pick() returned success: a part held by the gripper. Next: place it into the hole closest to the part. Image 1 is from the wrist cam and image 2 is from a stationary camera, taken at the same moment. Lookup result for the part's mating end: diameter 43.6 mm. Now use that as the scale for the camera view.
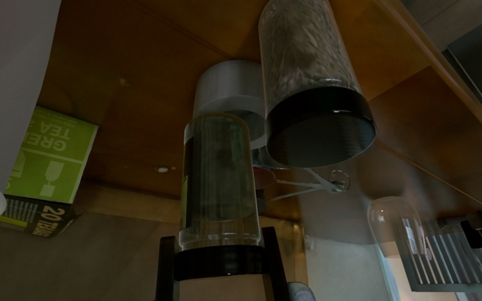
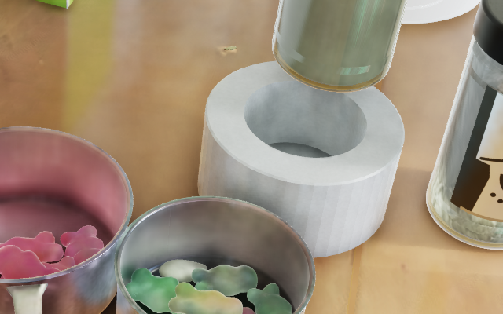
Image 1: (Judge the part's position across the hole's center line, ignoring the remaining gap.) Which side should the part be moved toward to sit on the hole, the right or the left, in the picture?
right
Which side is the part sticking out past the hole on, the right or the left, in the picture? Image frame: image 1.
left
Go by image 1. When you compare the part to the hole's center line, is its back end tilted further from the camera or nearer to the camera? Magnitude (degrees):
Further, 1°
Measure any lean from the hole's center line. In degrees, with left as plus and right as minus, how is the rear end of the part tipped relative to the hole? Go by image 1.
-4°
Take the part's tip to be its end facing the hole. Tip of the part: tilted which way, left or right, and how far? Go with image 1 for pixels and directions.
4° to the left
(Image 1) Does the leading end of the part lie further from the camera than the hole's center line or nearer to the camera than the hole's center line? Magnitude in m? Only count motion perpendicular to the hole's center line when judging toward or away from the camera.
Nearer, 0.0149 m
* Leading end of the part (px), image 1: (217, 130)
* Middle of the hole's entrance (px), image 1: (238, 128)
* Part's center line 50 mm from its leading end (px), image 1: (219, 201)
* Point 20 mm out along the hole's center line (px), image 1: (238, 150)
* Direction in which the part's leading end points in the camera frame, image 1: [-0.07, -0.87, 0.49]
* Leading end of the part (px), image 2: (330, 56)
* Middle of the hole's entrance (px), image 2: (305, 117)
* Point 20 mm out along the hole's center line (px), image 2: (314, 71)
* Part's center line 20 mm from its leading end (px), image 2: (340, 11)
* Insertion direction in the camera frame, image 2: [-0.11, 0.76, 0.64]
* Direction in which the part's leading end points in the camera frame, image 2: [-0.12, 0.72, 0.69]
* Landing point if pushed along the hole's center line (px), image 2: (324, 86)
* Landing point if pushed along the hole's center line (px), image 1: (218, 115)
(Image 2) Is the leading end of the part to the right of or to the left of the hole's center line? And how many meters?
Right, 0.0047 m
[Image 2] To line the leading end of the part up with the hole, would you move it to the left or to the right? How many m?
Left, 0.0047 m
